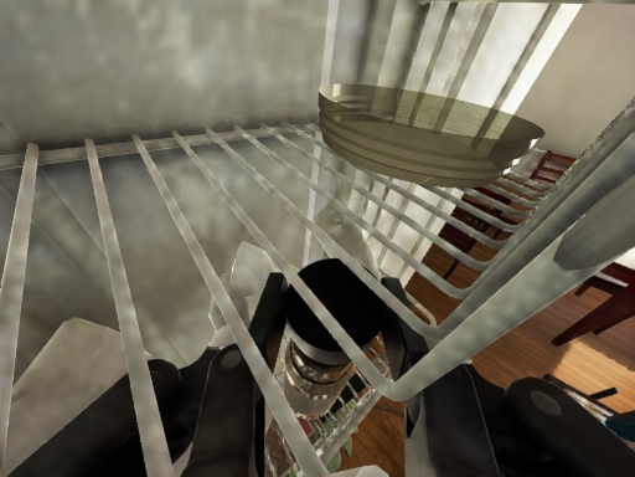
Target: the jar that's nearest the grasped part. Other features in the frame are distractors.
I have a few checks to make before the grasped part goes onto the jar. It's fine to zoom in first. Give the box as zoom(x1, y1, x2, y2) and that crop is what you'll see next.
zoom(230, 220, 420, 410)
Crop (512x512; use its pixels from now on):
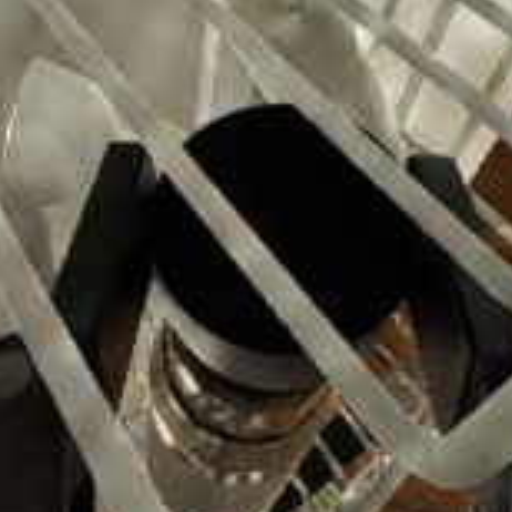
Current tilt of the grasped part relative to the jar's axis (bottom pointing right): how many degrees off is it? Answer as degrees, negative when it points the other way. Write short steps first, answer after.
Bottom at [278, 257]
10 mm back along its center line: [279, 232]
If it were straight, that would be at [286, 227]
The difference has a component of 5.3 px left
At about 5.8 px/mm, that's 5.3 / 5.8 = 0.9 mm
Its top leans asin(0.9 / 10) = 5° that way, so its bottom points right
Answer: 5
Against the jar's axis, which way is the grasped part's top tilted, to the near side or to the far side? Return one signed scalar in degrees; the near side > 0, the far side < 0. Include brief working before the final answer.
Bottom at [278, 257]
10 mm back along its center line: [279, 232]
If it were straight, that would be at [286, 227]
The difference has a component of 6.1 px to the near side
At about 4.96 px/mm, that's 6.1 / 4.96 = 1.2 mm
Its top leans asin(1.2 / 10) = 7° that way, so its bottom points to the far side
Answer: 7
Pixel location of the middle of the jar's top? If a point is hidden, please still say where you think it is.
[257, 312]
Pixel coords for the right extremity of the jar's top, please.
[345, 343]
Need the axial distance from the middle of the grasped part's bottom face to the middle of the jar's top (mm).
26.5 mm
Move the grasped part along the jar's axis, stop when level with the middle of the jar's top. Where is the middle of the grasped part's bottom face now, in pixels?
[260, 321]
